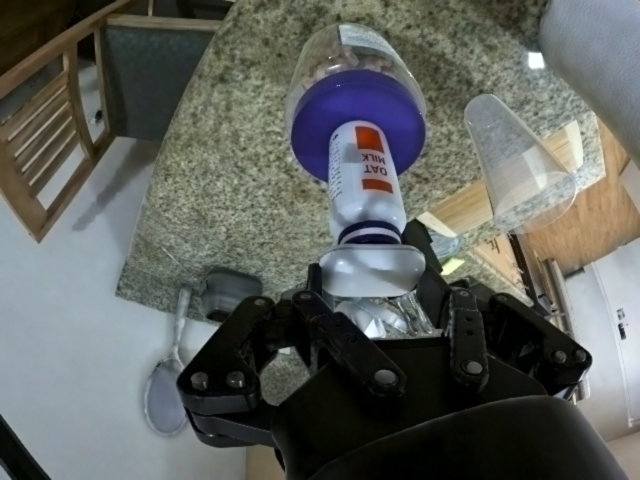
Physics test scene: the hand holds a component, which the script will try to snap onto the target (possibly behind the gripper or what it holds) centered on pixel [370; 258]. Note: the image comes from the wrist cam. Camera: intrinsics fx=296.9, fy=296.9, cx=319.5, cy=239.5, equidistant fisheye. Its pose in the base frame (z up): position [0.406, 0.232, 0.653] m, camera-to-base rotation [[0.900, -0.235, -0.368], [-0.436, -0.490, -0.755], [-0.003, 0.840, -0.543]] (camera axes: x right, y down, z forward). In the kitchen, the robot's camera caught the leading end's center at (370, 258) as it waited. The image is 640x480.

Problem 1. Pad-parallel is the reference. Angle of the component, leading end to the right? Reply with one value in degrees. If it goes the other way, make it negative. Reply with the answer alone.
1
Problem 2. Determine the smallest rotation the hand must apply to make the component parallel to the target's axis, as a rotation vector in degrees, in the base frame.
[1, 1, 0]
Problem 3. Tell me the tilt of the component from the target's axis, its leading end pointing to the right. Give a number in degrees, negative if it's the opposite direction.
1
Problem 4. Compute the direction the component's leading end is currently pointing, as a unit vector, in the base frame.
[0.01, -0.02, -1.00]
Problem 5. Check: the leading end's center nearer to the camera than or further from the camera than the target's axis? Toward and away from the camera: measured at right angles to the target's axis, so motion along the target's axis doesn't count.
Nearer
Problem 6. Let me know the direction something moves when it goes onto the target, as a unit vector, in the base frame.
[0.00, 0.00, -1.00]
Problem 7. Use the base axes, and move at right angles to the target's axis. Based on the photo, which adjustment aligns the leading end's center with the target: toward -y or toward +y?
-y
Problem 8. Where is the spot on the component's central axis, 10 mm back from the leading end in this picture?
(371, 273)
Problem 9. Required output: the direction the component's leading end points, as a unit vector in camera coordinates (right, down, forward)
[0.02, -0.83, 0.55]
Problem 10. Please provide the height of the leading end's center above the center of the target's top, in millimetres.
1
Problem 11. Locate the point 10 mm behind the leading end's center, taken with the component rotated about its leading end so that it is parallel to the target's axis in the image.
(371, 273)
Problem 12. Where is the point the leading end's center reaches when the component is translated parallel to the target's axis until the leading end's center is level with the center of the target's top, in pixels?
(369, 256)
